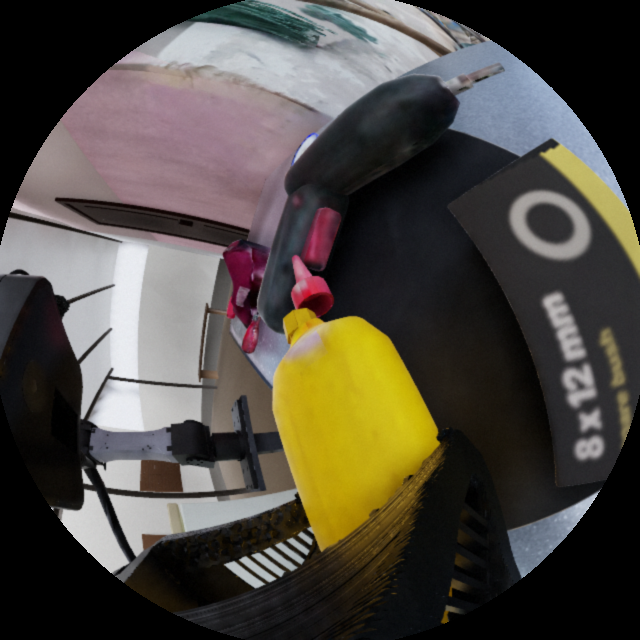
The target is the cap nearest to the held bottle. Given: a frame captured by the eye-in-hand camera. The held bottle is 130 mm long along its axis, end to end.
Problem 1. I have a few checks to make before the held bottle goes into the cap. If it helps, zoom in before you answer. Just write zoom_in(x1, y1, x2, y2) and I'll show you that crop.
zoom_in(210, 270, 360, 420)
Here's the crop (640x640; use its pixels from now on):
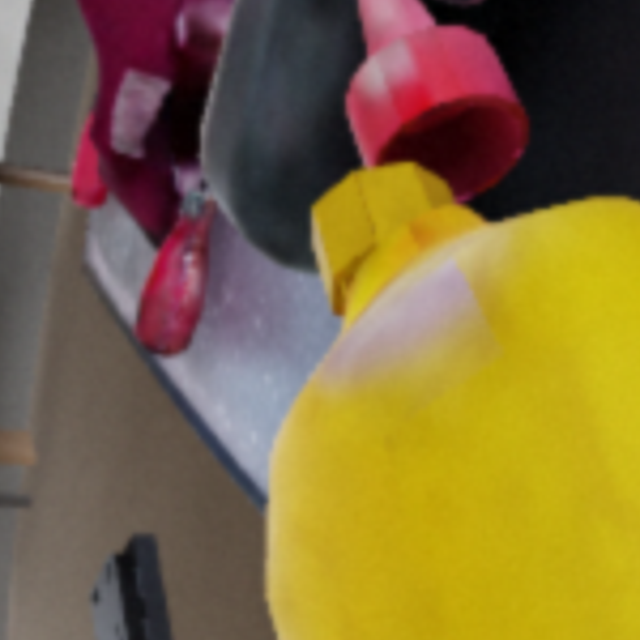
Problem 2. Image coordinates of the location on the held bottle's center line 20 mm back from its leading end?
[436, 375]
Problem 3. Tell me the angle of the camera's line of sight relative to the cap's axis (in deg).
55 degrees
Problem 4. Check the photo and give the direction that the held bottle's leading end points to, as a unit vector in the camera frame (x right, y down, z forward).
[-0.32, -0.75, 0.58]
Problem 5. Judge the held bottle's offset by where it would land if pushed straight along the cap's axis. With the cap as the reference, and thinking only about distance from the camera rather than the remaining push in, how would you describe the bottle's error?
Closer to the camera than the target
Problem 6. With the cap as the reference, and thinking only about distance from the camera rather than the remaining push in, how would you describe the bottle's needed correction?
Further from the camera
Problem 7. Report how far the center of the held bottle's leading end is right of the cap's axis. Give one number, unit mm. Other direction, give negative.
-9.5
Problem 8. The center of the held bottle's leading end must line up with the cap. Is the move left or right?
right
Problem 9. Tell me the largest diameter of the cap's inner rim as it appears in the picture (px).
147 px
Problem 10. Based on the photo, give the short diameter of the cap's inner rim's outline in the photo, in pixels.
84 px
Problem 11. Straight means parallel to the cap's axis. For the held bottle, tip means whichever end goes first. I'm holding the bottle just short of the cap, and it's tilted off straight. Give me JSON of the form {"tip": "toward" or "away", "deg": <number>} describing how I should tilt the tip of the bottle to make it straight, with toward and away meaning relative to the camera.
{"tip": "toward", "deg": 5}
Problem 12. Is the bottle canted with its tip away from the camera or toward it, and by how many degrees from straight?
Tip away from the camera, 5°
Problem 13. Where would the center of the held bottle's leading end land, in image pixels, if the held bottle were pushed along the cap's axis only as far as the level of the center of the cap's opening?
[360, 158]
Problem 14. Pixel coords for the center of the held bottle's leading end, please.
[379, 212]
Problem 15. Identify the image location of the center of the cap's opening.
[451, 155]
